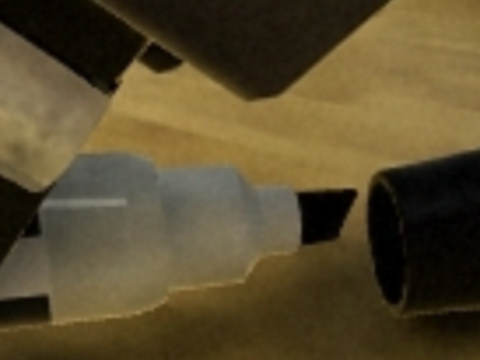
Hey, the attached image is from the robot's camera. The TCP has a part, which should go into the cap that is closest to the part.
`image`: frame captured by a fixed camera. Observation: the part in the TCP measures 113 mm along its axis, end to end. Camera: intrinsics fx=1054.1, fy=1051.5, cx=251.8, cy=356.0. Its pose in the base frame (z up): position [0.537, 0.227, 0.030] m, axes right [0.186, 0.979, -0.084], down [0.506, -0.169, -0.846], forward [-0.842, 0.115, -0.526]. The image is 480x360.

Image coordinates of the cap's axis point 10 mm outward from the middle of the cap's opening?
[293, 259]
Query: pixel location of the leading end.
[356, 204]
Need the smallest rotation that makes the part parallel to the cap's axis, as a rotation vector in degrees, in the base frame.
[4, 0, -1]
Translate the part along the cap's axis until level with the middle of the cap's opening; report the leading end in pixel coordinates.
[382, 200]
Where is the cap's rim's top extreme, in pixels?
[377, 182]
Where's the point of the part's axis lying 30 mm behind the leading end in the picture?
[63, 230]
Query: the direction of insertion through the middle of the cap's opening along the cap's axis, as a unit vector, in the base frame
[0.00, 1.00, 0.00]
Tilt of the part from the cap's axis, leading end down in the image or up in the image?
down
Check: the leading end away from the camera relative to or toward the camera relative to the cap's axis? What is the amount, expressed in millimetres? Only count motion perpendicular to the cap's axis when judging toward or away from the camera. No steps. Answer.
toward, 1 mm
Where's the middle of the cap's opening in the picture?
[386, 244]
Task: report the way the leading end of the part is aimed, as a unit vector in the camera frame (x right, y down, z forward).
[0.98, -0.11, 0.17]
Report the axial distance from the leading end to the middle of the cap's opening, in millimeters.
3 mm
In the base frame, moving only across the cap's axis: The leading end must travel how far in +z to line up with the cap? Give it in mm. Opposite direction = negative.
-5
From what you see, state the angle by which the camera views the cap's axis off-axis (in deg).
75°
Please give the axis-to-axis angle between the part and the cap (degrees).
5°
